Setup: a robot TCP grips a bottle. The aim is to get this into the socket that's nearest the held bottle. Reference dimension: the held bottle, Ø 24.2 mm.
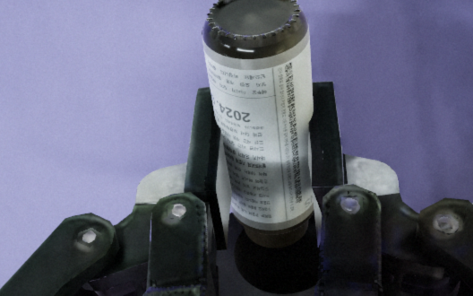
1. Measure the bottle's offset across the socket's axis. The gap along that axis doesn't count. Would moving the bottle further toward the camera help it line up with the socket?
Yes

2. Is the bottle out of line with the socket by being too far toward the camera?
No

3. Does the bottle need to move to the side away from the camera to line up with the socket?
No

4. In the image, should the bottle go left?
No
